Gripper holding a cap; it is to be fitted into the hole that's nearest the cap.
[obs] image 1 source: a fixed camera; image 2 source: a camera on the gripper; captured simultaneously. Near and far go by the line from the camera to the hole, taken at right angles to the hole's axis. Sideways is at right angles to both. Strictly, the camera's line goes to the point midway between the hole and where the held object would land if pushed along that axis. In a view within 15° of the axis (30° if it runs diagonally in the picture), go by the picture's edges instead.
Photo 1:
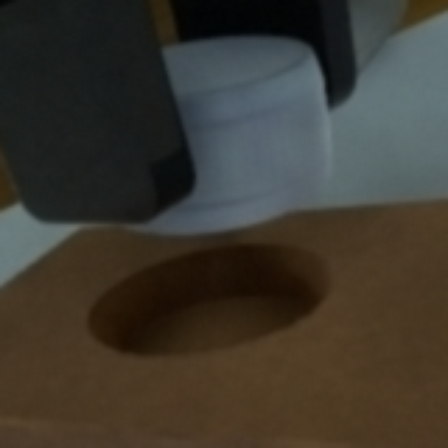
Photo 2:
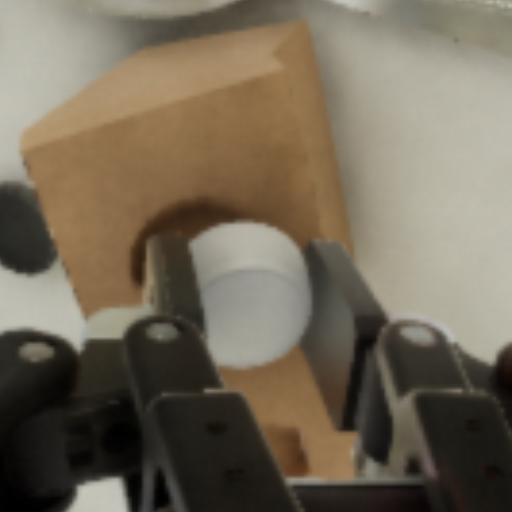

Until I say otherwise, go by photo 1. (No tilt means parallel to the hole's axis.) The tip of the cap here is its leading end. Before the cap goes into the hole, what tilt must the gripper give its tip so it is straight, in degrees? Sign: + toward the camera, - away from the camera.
+7.5°
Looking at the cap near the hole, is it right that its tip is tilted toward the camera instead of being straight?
No
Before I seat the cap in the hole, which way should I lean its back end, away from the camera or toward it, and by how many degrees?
Away from the camera, by 7.5 degrees.
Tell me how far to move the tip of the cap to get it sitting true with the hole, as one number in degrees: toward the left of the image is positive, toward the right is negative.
-3.7°
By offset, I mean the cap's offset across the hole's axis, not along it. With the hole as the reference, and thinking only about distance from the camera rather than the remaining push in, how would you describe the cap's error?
Further from the camera than the target
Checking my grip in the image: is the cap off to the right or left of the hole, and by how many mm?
Right, 3.0 mm
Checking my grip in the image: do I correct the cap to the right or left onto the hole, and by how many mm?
Left, 3.0 mm
